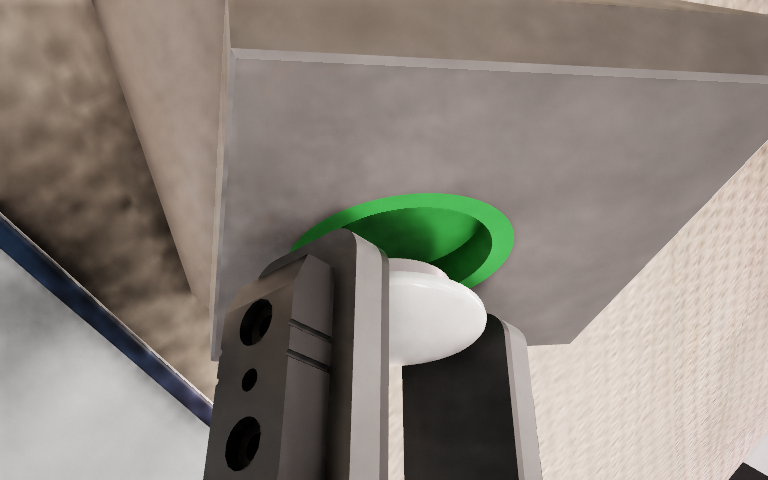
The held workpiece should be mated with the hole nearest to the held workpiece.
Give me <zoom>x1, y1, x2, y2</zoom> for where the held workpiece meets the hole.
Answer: <zoom>280, 140, 610, 470</zoom>
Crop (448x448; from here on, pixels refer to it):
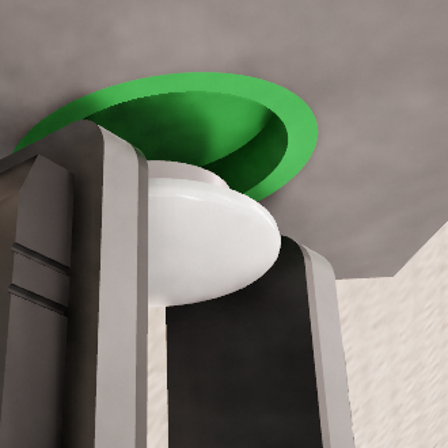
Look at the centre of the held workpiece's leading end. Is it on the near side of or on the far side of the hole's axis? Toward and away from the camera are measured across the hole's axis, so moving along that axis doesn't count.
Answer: Far side
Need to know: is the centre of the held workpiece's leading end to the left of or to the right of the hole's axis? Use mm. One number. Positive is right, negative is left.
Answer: -2.1
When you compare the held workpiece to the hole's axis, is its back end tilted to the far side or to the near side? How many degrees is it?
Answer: Near side, 2.8°
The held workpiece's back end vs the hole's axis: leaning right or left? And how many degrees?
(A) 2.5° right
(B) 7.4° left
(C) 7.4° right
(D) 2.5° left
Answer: B
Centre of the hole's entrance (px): (163, 162)
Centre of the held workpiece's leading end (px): (153, 202)
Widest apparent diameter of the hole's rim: 253 px
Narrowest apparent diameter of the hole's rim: 123 px
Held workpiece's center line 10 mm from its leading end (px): (154, 277)
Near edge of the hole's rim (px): (153, 95)
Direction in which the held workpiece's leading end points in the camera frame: [-0.01, -0.84, 0.55]
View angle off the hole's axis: 60.9°
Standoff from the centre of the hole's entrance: 4.4 mm
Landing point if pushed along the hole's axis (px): (147, 170)
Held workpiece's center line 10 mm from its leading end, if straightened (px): (165, 278)
